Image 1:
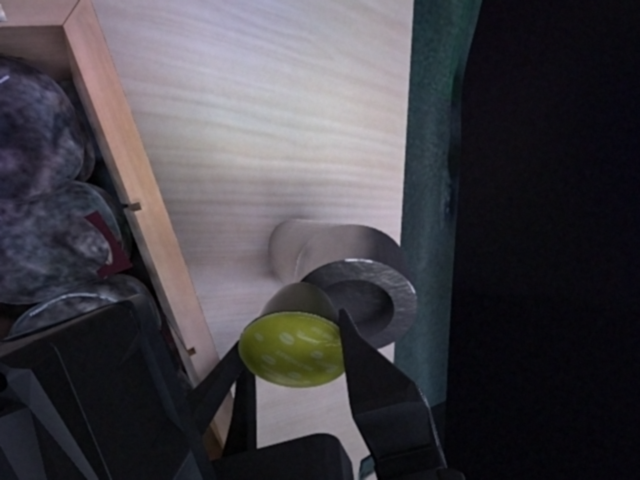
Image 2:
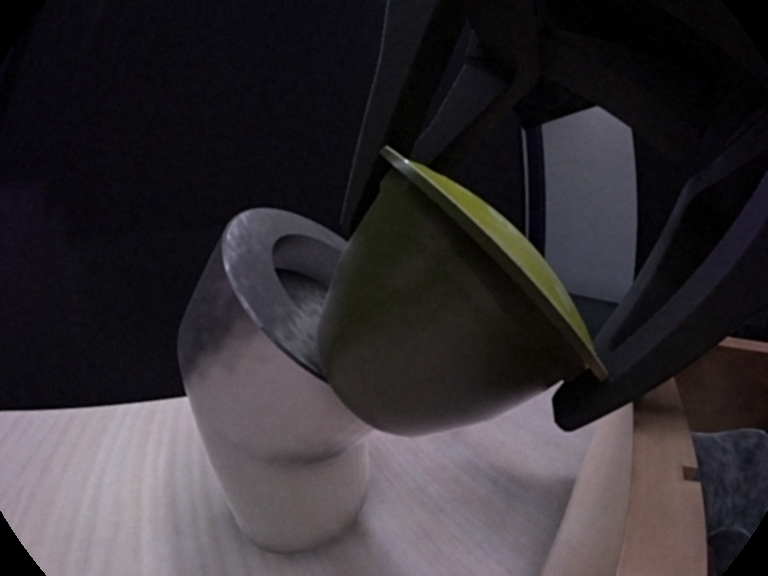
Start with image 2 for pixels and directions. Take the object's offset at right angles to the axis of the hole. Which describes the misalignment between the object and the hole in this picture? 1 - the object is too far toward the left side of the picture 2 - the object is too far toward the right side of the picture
2
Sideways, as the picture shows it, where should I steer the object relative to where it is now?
Further left
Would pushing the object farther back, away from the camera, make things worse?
No
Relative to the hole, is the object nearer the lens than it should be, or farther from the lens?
Nearer
